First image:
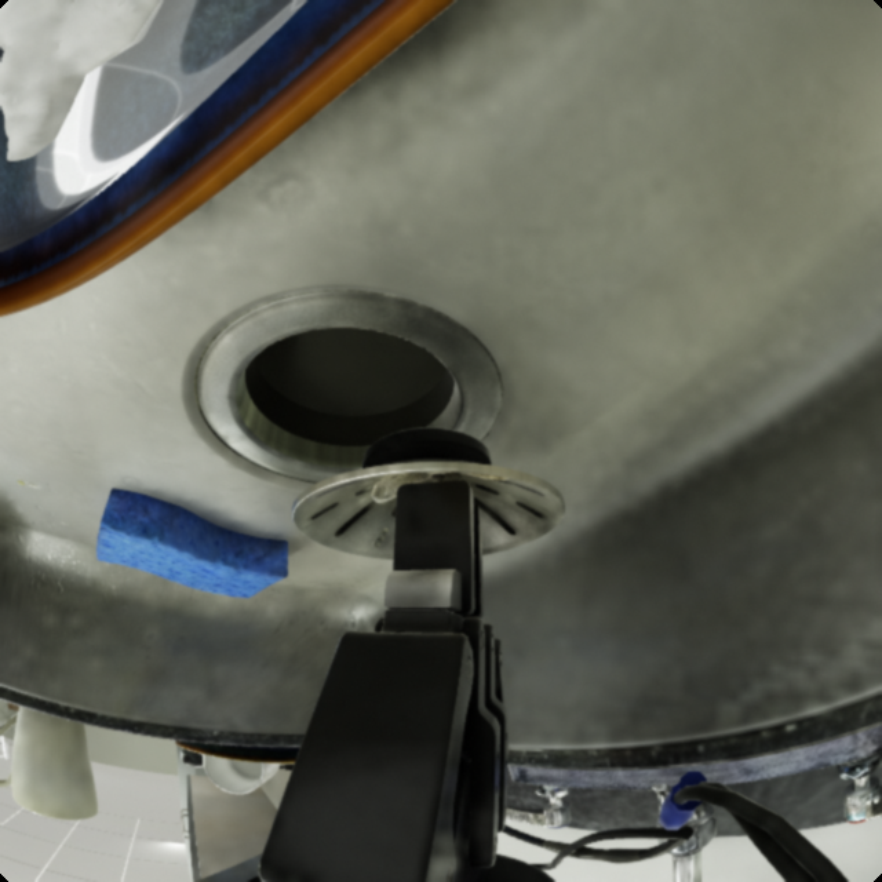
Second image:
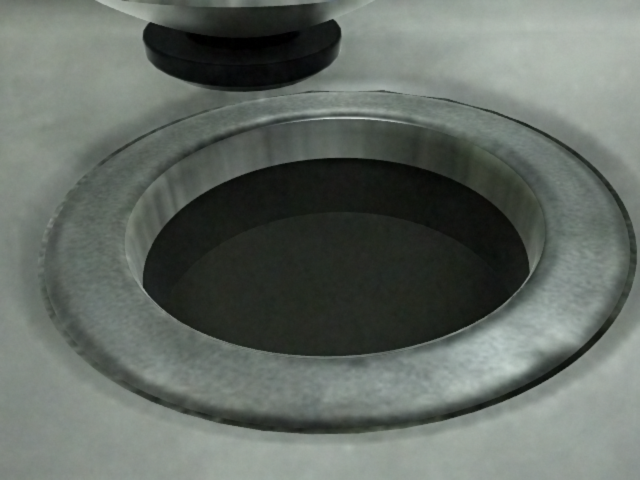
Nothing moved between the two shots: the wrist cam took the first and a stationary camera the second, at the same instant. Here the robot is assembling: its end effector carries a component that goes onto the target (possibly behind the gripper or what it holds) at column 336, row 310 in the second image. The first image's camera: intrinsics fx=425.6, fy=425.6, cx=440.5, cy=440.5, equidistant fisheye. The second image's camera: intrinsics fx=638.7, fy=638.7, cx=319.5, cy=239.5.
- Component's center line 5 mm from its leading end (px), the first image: (427, 467)
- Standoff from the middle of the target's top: 53 mm
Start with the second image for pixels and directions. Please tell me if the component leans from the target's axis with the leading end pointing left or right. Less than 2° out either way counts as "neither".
Left
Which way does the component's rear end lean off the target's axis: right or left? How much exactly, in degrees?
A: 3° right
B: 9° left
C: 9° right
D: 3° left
A
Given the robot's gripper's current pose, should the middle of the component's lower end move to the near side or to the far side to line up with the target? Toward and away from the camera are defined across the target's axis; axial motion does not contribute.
Near side
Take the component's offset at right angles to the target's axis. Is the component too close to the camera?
No.
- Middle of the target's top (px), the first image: (351, 356)
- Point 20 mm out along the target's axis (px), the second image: (333, 242)
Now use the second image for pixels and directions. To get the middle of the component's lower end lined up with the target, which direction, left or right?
Right
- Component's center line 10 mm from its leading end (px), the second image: (242, 13)
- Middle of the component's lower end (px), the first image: (426, 453)
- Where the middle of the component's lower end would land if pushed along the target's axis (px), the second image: (267, 254)
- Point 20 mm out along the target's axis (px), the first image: (348, 393)
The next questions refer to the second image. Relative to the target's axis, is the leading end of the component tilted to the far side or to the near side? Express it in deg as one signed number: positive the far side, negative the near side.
1
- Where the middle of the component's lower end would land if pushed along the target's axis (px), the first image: (418, 340)
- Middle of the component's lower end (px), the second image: (244, 59)
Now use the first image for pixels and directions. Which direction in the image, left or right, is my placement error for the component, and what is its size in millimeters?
Right, 28 mm
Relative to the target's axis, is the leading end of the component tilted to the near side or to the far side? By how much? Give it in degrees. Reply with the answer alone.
Near side, 3°
